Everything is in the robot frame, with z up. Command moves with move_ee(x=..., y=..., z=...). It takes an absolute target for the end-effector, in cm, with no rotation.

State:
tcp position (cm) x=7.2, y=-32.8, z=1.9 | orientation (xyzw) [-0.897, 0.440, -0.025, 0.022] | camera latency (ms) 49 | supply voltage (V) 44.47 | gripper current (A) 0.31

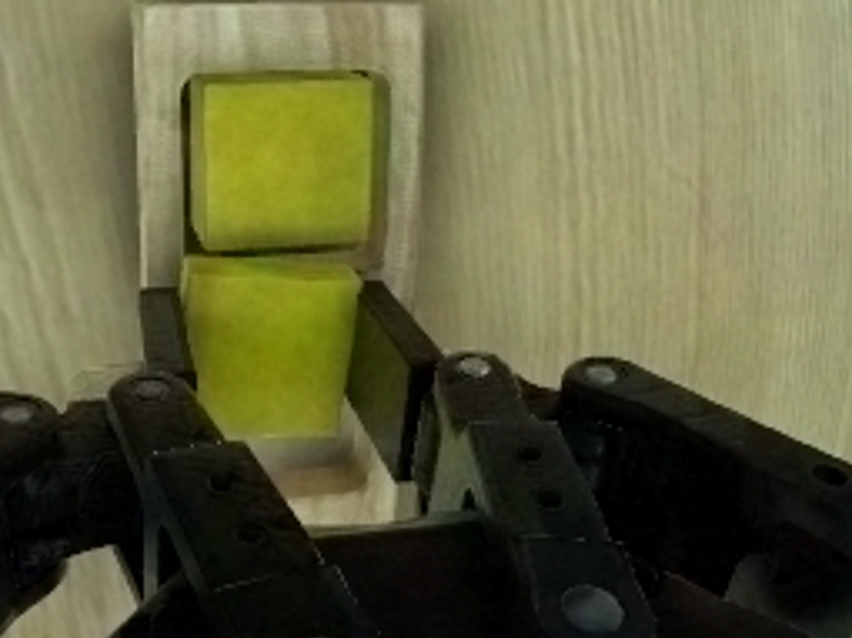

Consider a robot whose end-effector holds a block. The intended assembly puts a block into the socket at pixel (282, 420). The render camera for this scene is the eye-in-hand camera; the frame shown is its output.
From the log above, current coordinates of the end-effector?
x=7.2, y=-32.8, z=1.9

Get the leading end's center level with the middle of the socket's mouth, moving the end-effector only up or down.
move_ee(x=7.2, y=-32.8, z=1.5)
